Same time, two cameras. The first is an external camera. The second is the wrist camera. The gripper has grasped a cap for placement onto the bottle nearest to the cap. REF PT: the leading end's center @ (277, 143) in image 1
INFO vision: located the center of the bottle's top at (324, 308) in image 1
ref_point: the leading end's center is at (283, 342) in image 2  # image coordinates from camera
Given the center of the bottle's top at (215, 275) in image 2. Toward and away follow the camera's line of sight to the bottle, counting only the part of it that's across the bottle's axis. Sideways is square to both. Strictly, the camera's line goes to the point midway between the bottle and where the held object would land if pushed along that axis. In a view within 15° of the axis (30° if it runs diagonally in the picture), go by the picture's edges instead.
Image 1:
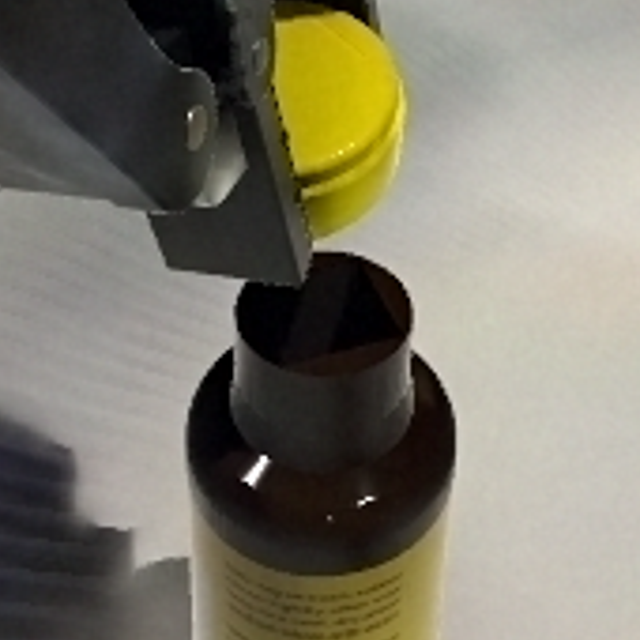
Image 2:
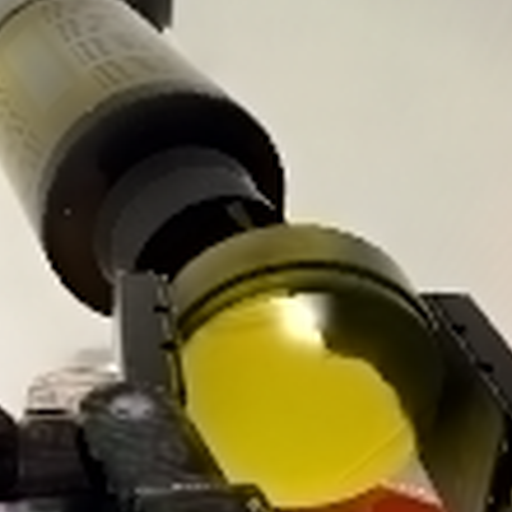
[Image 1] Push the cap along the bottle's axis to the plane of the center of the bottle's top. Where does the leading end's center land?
(276, 313)
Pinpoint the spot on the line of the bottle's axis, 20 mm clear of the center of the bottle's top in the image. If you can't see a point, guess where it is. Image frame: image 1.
(326, 212)
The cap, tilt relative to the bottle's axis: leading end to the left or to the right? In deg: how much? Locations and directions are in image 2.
13° right
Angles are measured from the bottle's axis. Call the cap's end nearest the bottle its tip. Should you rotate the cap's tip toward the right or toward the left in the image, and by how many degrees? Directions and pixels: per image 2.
Toward the left, 13°
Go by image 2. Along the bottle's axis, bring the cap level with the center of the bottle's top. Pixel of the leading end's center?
(200, 239)
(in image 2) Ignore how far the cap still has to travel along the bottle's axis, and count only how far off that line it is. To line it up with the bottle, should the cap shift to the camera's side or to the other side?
the other side
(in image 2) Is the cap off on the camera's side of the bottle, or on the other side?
the camera's side
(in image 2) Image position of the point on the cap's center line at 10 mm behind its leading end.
(294, 383)
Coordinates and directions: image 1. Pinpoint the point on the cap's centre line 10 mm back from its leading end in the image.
(274, 99)
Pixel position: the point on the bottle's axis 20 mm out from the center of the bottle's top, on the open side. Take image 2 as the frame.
(260, 334)
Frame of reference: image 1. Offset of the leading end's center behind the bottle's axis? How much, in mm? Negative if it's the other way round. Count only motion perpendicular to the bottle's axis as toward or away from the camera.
-1.3
